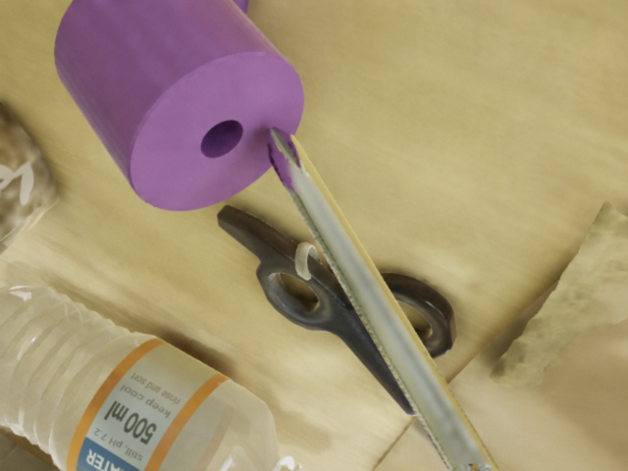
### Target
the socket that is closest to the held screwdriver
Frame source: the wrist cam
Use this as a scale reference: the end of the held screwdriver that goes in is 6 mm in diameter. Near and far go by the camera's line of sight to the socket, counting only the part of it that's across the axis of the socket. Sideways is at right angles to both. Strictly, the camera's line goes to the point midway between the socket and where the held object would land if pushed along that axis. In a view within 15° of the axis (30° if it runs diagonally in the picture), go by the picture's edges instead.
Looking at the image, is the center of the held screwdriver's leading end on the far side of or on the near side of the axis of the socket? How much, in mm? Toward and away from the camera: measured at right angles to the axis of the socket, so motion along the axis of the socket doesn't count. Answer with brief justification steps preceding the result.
Leading end at x=271, y=130, socket at x=222, y=139
Gap along the axis ≈ 2.2 mm
Pushed straight in, it lands at x=264, y=122
Its miss has a component of 14.4 px to the far side
Scale that way ≈ 3.47 px/mm
Offset = 14.4 / 3.47 = 4.1 mm
Answer: Far side, 4.1 mm

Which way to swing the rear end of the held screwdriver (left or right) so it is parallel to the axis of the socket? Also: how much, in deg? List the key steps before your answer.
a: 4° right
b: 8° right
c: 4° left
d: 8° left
Leading end at x=271, y=130
50 mm back along its center line: x=419, y=378
If it were straight, that would be at x=458, y=352
The difference has a component of 46.6 px left
At about 7.01 px/mm, that's 46.6 / 7.01 = 6.6 mm
Its rear end leans asin(6.6 / 50) = 8° that way, so its leading end points right
Answer: b

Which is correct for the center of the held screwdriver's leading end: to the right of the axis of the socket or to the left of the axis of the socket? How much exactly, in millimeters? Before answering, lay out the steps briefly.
Leading end at x=271, y=130, socket at x=222, y=139
Gap along the axis ≈ 2.2 mm
Pushed straight in, it lands at x=264, y=122
Its miss has a component of 43.5 px right
Scale that way ≈ 5.78 px/mm
Offset = 43.5 / 5.78 = 7.5 mm
Answer: Right, 7.5 mm
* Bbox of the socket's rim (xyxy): [200, 120, 242, 157]
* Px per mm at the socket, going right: 5.9
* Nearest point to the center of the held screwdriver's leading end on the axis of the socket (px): x=228, y=147
